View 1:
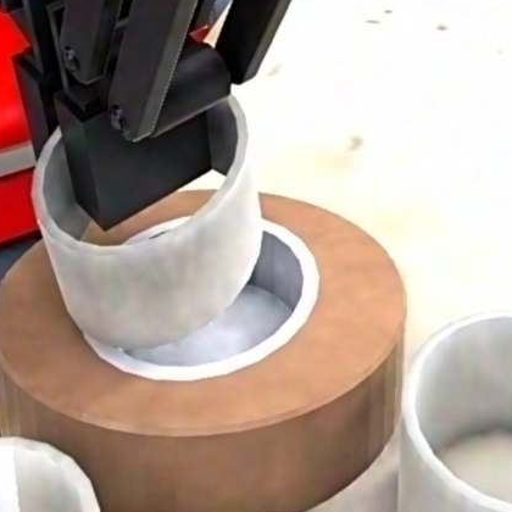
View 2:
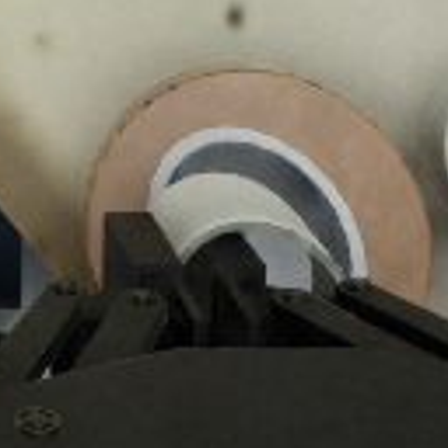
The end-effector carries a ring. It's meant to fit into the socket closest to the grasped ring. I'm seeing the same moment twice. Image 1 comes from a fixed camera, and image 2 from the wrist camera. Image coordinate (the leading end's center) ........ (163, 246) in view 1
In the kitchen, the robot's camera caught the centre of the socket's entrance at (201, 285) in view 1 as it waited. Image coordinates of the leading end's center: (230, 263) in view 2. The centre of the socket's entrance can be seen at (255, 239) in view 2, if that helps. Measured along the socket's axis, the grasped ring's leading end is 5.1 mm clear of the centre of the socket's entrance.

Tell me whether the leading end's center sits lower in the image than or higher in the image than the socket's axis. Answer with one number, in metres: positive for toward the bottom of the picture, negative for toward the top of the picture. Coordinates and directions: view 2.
0.003
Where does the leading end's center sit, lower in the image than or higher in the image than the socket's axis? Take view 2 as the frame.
lower
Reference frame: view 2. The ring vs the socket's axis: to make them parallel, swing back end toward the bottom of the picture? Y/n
no
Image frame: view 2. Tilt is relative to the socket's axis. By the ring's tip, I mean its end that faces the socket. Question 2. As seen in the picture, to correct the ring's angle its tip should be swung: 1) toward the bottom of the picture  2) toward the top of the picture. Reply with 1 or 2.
1
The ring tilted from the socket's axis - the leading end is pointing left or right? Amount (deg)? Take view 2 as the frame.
left, 9 degrees
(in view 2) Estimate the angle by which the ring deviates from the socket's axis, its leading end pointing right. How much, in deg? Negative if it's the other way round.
-9
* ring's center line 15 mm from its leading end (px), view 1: (145, 168)
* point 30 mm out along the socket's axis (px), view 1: (196, 87)
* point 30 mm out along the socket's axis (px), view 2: (285, 283)
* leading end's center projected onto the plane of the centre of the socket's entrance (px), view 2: (226, 256)
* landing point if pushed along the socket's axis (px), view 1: (165, 277)
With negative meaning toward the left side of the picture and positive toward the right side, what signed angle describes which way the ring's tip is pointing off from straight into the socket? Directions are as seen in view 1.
+7°
